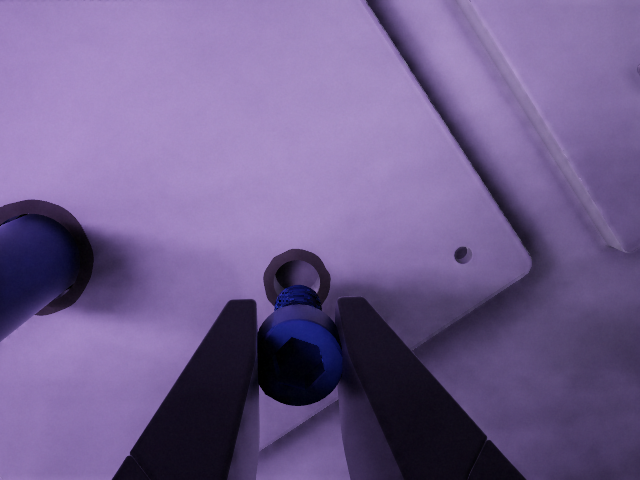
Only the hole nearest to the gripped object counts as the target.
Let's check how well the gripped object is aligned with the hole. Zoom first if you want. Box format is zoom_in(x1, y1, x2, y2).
zoom_in(220, 220, 370, 370)
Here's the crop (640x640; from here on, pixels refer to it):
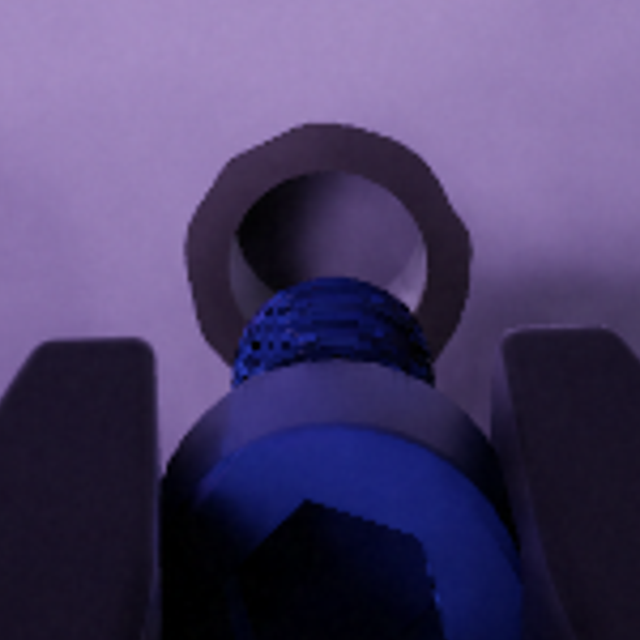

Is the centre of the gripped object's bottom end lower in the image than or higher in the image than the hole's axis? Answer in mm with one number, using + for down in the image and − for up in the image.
1.7

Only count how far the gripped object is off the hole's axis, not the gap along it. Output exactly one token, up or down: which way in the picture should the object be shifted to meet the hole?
up

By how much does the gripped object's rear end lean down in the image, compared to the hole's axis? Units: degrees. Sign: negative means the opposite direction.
-1
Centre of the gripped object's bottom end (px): (333, 367)
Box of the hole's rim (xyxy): [229, 170, 427, 363]

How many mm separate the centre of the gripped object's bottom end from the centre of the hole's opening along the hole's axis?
Can't tell exactly when looking along the axis: probably 0 to 14 mm. A look from the side would help.
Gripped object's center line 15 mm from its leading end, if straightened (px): (334, 479)
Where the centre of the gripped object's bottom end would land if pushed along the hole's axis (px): (332, 304)
